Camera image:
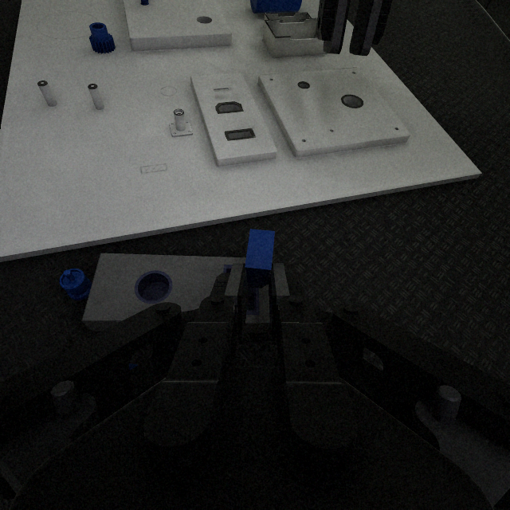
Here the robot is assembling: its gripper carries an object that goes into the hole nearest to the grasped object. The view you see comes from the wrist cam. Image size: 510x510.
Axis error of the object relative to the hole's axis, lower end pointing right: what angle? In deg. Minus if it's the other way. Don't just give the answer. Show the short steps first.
Lower end at (259, 273)
20 mm back along its center line: (260, 256)
If it were straight, that would be at (263, 254)
The difference has a component of 3.5 px left
At about 2.05 px/mm, that's 3.5 / 2.05 = 1.7 mm
Its tail end leans asin(1.7 / 20) = 5° that way, so its lower end points right
So: 5
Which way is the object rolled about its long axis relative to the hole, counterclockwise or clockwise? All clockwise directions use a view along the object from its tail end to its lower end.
Clockwise
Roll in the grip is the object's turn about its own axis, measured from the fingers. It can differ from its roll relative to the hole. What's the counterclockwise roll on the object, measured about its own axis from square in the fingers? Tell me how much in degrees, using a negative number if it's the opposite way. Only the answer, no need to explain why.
-6
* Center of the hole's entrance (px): (240, 288)
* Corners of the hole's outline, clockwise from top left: (226, 268), (255, 269), (256, 310), (225, 309)
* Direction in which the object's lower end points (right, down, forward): [0.01, 0.48, 0.88]
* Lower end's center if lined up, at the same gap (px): (242, 272)
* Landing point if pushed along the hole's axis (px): (256, 289)
